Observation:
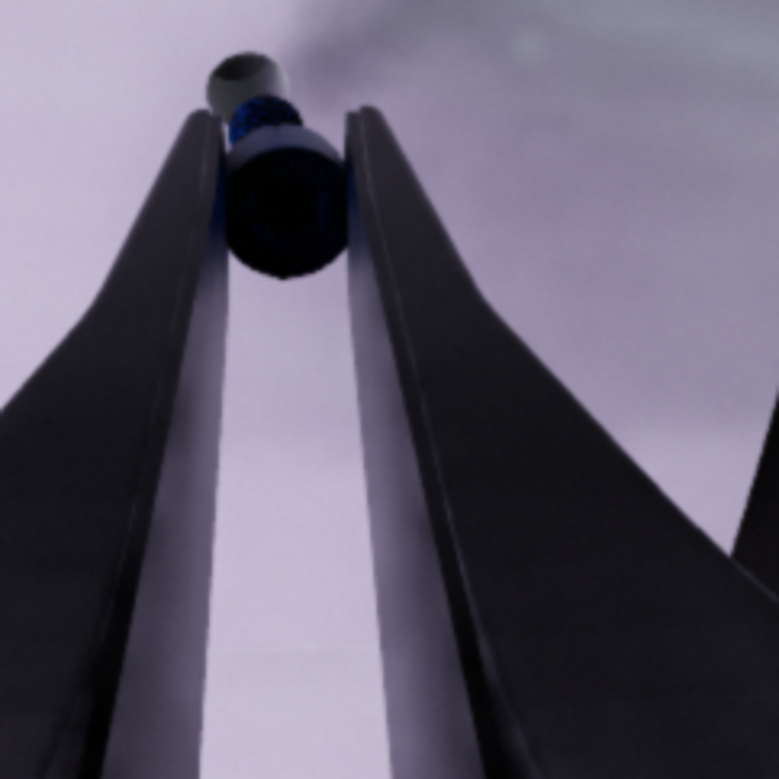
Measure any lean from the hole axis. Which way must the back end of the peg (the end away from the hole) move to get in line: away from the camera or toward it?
Away from the camera
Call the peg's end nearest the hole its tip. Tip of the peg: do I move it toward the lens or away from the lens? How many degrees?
Toward the lens, 10°
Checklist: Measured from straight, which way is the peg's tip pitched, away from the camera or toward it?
The tip is pitched 10° away from the camera.
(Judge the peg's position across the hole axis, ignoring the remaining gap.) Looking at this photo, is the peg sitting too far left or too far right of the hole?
It's sitting too far right.
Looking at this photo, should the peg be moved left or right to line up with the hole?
It should be moved left.
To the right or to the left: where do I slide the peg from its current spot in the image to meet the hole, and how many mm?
To the left, 0.6 mm
